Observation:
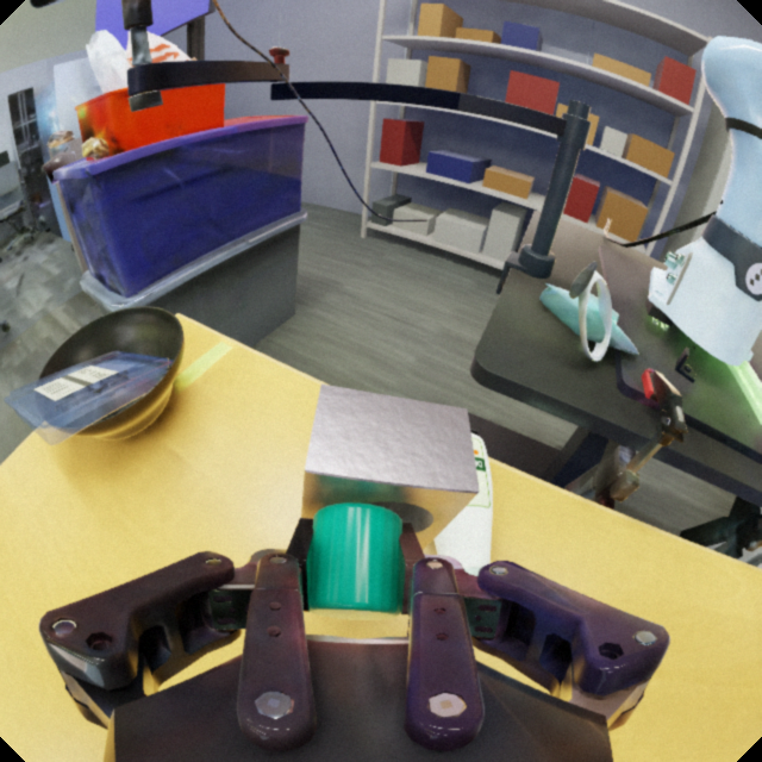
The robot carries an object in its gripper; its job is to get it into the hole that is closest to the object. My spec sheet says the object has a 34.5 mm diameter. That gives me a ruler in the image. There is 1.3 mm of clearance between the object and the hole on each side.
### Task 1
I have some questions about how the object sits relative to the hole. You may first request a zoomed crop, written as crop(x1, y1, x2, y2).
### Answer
crop(190, 390, 450, 650)
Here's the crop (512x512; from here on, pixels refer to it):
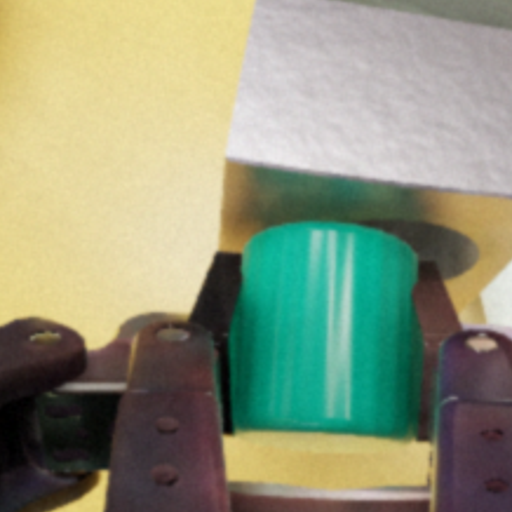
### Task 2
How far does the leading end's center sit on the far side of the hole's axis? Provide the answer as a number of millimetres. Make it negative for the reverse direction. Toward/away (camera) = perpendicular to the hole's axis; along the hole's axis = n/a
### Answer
-7.7
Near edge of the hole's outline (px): (396, 219)
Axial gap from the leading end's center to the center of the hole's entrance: 3.3 mm
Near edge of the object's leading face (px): (328, 217)
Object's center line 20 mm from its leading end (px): (325, 350)
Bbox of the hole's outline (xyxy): [301, 219, 480, 287]
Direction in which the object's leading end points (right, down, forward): [0.02, -0.71, 0.70]
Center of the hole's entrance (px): (390, 257)
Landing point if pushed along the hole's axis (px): (331, 239)
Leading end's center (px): (330, 254)
